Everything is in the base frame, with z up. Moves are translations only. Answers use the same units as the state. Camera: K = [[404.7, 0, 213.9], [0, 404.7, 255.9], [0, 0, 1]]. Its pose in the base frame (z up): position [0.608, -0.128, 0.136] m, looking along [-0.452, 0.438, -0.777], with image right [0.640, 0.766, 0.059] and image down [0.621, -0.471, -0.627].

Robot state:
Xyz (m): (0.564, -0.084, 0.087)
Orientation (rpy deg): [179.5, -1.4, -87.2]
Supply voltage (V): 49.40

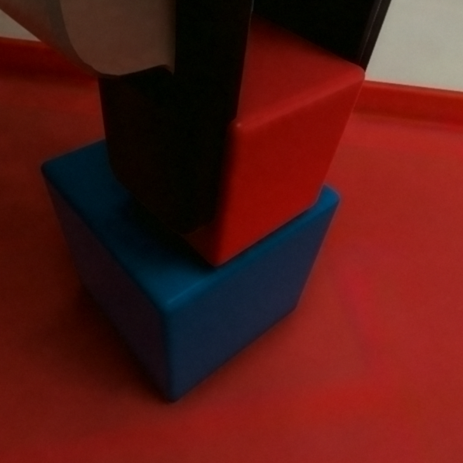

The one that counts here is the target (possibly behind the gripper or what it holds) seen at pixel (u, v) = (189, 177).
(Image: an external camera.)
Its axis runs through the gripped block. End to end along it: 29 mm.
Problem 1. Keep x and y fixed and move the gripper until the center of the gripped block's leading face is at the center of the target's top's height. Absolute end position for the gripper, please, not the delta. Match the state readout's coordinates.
(0.564, -0.084, 0.084)
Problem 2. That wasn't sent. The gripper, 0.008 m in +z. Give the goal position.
(0.564, -0.084, 0.095)
